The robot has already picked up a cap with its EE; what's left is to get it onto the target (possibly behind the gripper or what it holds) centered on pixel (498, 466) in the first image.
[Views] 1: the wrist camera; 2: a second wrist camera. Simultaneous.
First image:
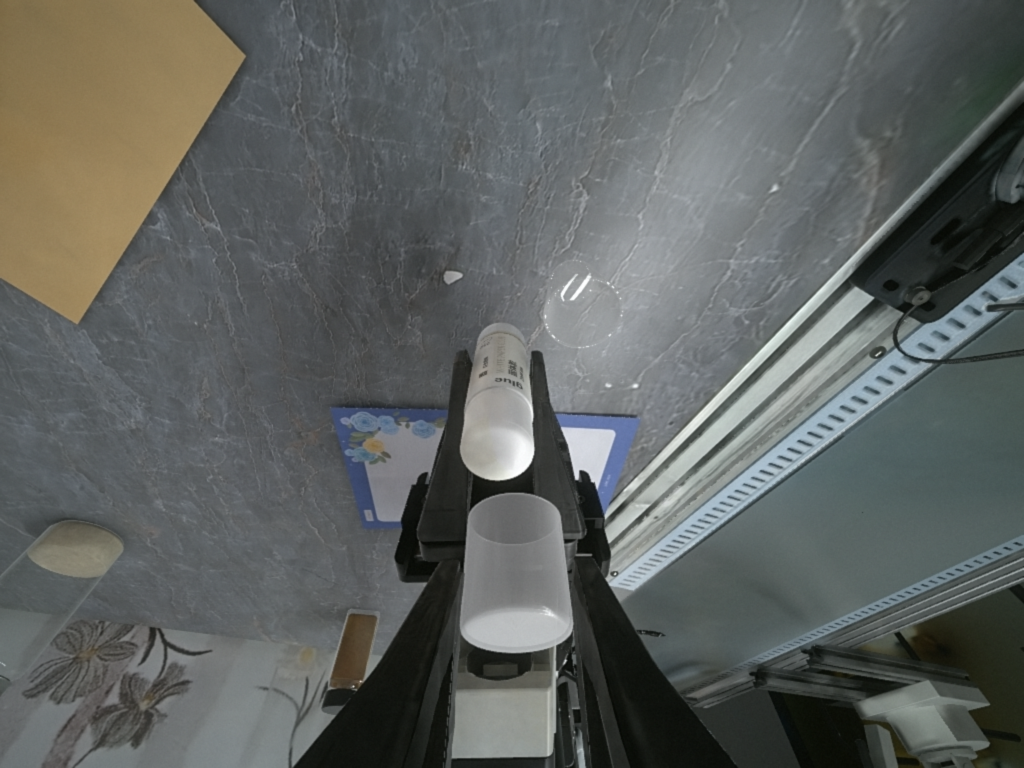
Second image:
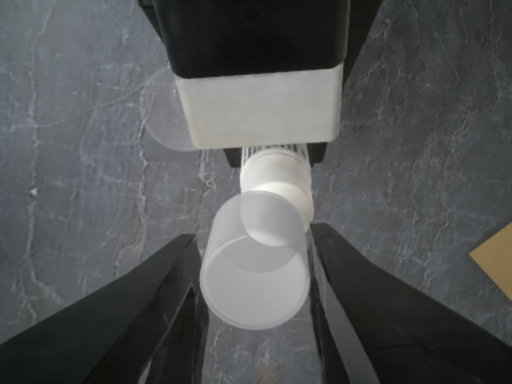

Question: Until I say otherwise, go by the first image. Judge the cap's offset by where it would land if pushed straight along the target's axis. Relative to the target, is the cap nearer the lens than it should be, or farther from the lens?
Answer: Farther
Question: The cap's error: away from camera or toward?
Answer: Away from the camera.
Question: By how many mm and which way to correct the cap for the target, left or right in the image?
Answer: 4 mm left
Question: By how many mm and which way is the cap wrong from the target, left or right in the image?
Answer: 4 mm right
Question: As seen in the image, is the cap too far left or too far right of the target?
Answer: Too far right
